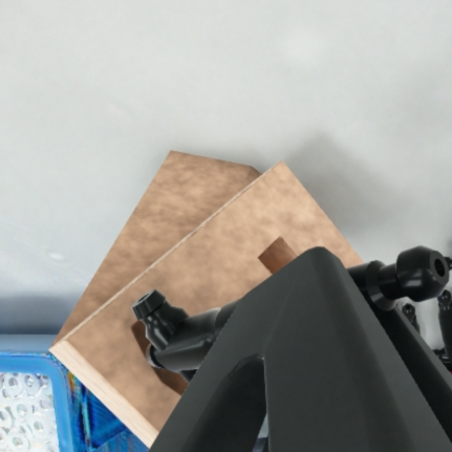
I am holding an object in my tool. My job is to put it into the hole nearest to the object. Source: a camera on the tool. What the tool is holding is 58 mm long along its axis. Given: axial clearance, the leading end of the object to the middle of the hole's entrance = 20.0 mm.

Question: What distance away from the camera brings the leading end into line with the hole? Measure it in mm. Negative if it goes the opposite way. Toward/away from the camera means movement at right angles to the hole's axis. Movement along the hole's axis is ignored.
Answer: +11.1

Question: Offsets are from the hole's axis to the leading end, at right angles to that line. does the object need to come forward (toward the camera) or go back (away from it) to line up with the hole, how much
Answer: back, 11.1 mm

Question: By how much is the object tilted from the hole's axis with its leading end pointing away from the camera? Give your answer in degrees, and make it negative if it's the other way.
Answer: -14

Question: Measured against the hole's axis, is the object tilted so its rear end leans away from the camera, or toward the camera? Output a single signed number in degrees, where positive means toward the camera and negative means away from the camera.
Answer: -14

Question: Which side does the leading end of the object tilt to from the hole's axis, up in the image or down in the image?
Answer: Down
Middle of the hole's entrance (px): (184, 358)
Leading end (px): (157, 353)
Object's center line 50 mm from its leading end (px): (379, 286)
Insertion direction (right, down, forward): [-0.56, 0.24, 0.79]
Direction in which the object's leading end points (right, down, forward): [-0.73, 0.30, 0.61]
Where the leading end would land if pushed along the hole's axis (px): (130, 359)
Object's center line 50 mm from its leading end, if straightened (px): (302, 324)
